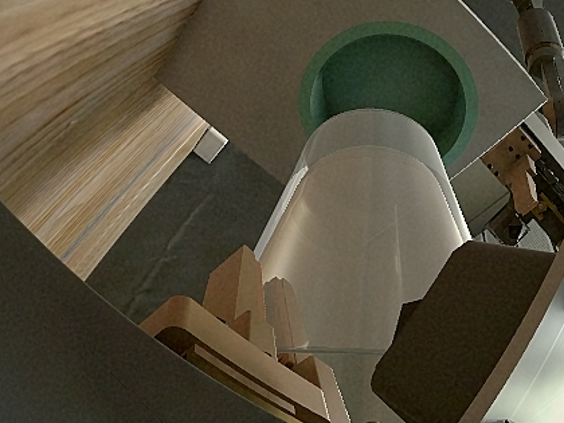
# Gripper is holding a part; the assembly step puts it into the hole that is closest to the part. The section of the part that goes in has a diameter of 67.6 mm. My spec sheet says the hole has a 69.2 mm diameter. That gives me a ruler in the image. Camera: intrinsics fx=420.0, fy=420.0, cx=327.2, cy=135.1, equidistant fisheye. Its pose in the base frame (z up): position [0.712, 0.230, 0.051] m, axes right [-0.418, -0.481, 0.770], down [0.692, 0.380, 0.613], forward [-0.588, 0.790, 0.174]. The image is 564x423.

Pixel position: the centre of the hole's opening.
(387, 110)
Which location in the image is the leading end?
(370, 160)
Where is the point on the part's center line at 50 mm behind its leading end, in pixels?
(366, 254)
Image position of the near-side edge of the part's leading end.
(378, 107)
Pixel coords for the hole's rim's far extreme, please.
(378, 176)
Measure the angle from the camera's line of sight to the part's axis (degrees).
43°
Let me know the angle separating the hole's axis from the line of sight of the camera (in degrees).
24°
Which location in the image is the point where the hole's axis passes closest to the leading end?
(386, 120)
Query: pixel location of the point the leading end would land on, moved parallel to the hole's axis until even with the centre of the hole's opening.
(372, 150)
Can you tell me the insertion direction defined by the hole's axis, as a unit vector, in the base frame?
[-0.90, 0.43, 0.00]
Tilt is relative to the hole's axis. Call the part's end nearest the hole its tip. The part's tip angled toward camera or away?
toward
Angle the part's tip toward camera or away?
away
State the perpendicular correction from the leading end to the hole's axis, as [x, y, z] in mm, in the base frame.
[-8.4, -17.7, -8.4]
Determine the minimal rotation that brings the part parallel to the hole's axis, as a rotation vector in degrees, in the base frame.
[4, 9, -7]
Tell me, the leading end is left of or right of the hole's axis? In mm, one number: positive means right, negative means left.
-4
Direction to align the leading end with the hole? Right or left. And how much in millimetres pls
Right, 4 mm
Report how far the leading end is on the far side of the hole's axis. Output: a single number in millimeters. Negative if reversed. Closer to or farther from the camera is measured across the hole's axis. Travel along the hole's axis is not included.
21
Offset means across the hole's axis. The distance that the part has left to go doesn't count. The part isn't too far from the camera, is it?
Yes, it is.
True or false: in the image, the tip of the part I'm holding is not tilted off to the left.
False
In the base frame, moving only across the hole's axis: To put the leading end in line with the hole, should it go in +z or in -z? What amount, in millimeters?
-z, 8 mm
